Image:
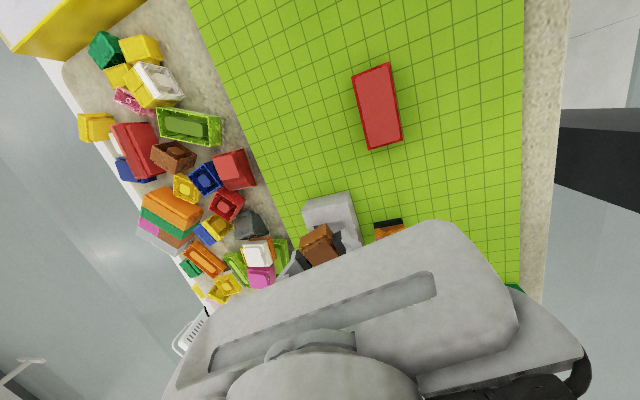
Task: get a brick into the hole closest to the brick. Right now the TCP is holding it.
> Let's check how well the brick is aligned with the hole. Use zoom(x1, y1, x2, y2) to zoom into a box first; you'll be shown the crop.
zoom(290, 180, 390, 280)
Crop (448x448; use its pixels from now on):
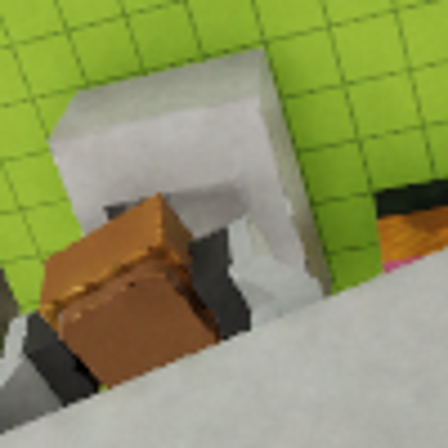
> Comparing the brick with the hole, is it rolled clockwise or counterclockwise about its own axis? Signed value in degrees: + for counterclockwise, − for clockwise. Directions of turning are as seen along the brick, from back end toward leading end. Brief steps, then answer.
Across its leading end, its midline runs from [84, 305] to [197, 241]
Matched to the hole, that would run from [75, 291] to [205, 255]
So it's rolled about 16° counterclockwise
Answer: 16
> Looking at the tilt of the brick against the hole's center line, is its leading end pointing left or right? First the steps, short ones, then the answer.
Leading end at [140, 273]
20 mm back along its center line: [141, 330]
If it were straight, that would be at [123, 328]
The difference has a component of 18.0 px right
At about 4.74 px/mm, that's 18.0 / 4.74 = 3.8 mm
Its back end leans asin(3.8 / 20) = 11° that way, so its leading end points left
Answer: Left
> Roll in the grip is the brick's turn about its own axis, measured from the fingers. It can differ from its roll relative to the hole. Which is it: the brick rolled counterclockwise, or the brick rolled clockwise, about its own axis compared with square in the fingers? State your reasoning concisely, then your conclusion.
Across its leading end, its midline runs from [84, 305] to [197, 241]
Square in the fingers, that would run from [80, 300] to [201, 246]
So it's rolled about 6° counterclockwise
Answer: Counterclockwise
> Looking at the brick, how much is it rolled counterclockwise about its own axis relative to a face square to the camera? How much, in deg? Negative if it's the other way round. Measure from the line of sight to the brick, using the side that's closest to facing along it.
33
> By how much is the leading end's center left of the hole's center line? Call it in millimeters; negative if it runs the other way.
9.8
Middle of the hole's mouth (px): [188, 252]
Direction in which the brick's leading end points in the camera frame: [-0.01, -0.41, 0.91]
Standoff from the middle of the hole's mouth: 13.5 mm
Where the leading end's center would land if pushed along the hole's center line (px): [149, 242]
